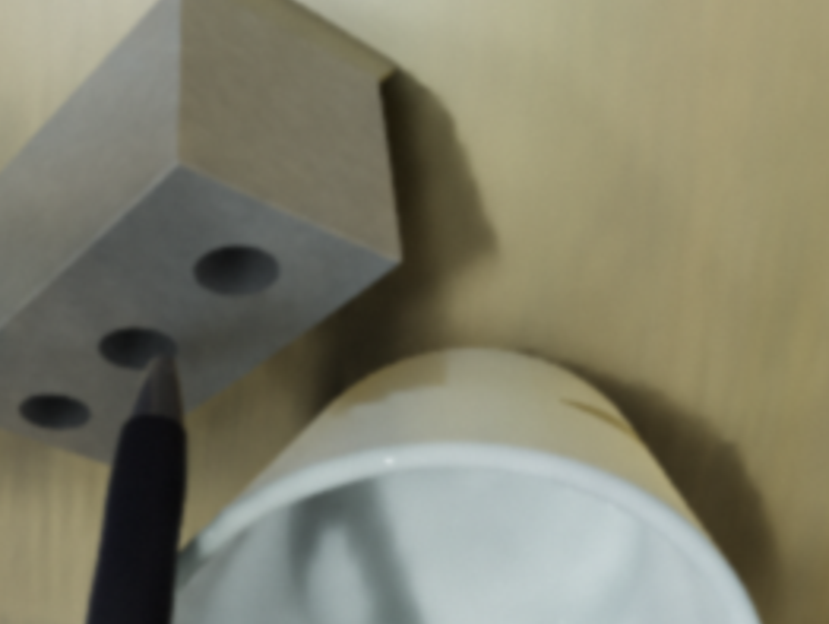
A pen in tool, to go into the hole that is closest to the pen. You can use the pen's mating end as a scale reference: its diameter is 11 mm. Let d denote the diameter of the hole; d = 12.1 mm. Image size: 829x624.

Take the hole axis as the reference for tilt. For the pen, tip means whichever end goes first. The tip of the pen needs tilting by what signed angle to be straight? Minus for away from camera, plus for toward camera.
+8°
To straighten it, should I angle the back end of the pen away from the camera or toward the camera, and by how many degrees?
Away from the camera, 8 degrees
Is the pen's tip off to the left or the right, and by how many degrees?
The right, 5°
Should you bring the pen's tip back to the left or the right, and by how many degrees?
The left, 5°
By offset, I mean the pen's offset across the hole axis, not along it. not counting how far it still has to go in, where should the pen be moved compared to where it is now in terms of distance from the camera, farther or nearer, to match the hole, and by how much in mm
nearer, 1.7 mm
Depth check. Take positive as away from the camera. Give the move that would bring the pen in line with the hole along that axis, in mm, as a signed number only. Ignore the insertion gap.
-1.7
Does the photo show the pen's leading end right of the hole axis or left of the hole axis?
Right
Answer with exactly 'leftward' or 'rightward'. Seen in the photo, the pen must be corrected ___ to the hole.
leftward
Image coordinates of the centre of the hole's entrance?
(138,349)
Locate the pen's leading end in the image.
(163,362)
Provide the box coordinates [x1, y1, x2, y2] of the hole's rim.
[98, 327, 177, 369]
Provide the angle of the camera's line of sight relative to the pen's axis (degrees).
50 degrees
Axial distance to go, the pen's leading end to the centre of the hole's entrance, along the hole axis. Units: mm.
1.3 mm
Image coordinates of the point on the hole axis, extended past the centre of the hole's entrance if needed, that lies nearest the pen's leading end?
(137,356)
